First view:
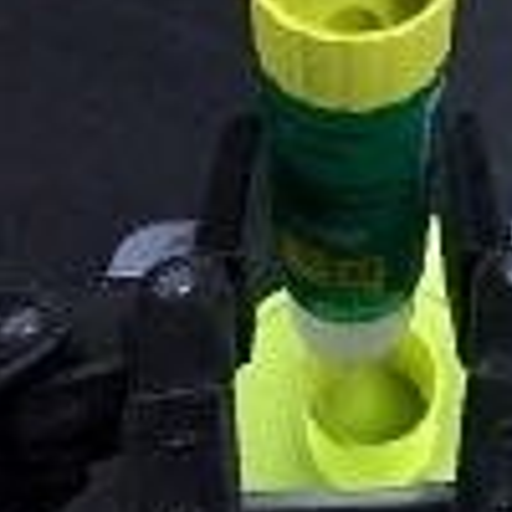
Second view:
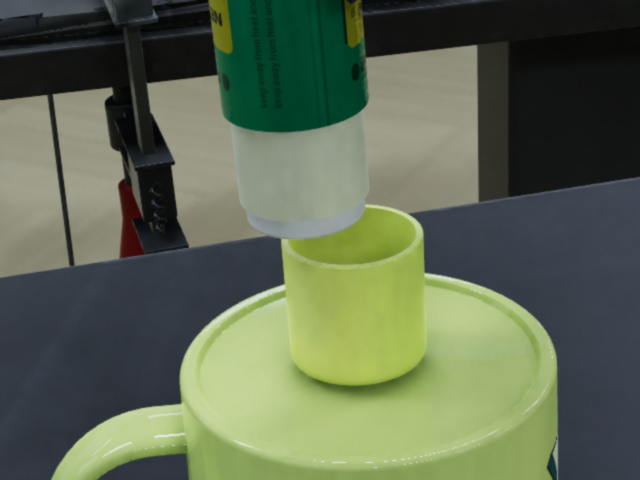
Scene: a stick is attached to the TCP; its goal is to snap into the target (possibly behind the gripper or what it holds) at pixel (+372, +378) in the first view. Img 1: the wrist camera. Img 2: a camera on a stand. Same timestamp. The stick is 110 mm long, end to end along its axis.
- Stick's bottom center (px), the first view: (352, 310)
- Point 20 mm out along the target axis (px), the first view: (372, 340)
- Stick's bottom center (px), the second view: (306, 214)
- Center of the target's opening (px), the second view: (352, 235)
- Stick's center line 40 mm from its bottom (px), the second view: (288, 33)
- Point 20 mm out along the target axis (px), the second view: (347, 150)
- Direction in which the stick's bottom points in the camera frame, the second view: [0.09, 0.89, 0.45]
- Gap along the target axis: 9.4 mm
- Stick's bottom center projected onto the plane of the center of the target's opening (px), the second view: (309, 254)
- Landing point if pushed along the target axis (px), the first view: (353, 328)
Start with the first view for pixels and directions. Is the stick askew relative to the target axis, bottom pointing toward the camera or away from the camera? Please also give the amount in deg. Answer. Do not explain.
Toward, 1.3°
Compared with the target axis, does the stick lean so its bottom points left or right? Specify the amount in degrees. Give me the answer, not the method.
Left, 0.8°
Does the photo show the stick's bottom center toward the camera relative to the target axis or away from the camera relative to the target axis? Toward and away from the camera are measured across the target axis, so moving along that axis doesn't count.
Away
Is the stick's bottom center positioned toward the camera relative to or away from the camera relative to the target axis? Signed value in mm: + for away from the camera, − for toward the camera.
11.3
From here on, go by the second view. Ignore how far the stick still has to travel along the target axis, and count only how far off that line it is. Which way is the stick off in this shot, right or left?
It's off to the left.
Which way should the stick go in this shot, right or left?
It should go right.
